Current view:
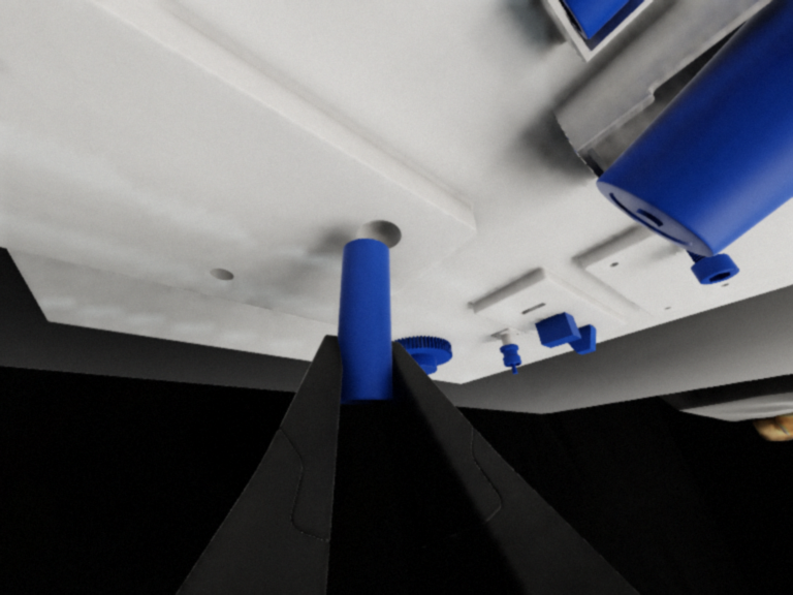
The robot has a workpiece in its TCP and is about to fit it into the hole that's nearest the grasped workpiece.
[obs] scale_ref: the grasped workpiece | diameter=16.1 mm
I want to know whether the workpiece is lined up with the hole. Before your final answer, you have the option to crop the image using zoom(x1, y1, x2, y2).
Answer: zoom(220, 160, 560, 500)
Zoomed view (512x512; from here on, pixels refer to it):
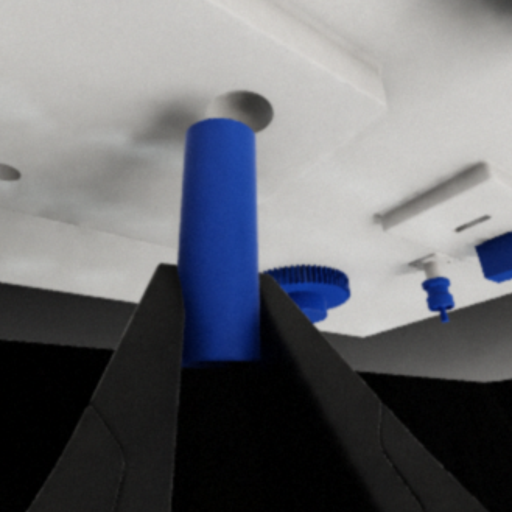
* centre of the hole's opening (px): [239, 115]
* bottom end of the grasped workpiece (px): [220, 137]
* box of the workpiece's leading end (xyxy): [185, 116, 255, 155]
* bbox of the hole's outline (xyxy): [206, 91, 272, 136]
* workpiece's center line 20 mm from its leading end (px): [219, 217]
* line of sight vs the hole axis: 48°
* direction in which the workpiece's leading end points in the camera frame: [-0.03, -0.91, 0.42]
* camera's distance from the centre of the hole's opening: 11.5 cm
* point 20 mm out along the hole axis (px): [241, 180]
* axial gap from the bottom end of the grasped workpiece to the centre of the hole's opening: 12.0 mm
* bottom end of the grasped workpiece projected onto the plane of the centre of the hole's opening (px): [220, 98]
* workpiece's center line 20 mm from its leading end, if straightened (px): [220, 214]
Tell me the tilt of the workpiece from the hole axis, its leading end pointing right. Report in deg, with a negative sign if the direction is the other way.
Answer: +1
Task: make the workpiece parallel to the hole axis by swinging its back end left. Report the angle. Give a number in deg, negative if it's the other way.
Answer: -1
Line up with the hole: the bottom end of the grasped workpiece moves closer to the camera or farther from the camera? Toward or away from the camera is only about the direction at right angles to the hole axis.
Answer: farther
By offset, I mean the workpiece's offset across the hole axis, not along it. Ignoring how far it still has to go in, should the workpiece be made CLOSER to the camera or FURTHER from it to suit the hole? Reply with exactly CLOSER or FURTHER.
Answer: FURTHER
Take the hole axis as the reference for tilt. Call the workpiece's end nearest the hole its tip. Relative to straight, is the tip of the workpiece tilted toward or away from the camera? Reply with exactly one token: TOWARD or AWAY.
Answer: TOWARD
